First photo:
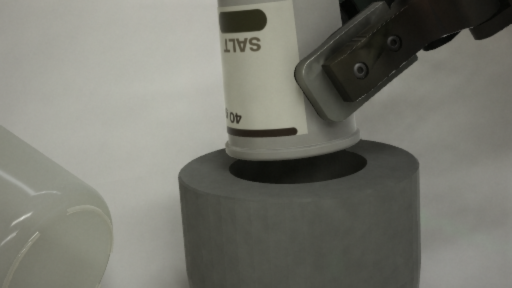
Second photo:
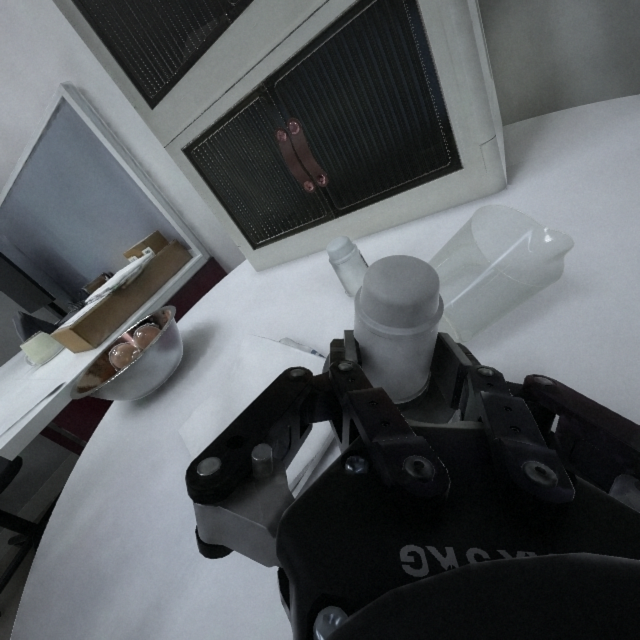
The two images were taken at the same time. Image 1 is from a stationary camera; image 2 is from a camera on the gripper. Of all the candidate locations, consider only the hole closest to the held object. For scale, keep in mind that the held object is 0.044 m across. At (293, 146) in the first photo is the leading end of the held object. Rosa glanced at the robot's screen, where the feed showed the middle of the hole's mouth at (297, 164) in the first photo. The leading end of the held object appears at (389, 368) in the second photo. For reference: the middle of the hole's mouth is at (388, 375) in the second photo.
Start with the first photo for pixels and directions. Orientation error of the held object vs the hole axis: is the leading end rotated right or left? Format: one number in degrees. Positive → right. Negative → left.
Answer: 2.5
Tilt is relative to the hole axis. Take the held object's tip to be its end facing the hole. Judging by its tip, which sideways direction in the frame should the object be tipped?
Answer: Left
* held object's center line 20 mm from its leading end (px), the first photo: (287, 85)
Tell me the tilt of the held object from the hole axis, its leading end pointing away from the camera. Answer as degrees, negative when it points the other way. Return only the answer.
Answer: -2.7
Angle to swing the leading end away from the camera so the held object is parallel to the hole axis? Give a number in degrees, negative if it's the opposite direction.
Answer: 2.7
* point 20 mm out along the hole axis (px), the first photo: (294, 104)
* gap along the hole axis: 6 mm
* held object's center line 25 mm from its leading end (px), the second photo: (393, 341)
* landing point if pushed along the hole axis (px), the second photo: (388, 374)
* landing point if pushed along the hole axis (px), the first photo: (294, 164)
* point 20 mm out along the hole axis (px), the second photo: (388, 356)
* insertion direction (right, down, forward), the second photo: [0.15, 0.64, 0.75]
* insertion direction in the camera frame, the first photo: [0.06, 0.97, 0.23]
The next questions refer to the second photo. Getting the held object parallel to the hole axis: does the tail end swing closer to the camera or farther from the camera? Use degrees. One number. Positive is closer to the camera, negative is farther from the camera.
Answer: 1.5
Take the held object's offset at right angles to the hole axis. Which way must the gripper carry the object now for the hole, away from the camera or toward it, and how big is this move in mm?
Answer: Toward the camera, 1 mm.
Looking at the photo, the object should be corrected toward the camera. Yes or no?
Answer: Yes
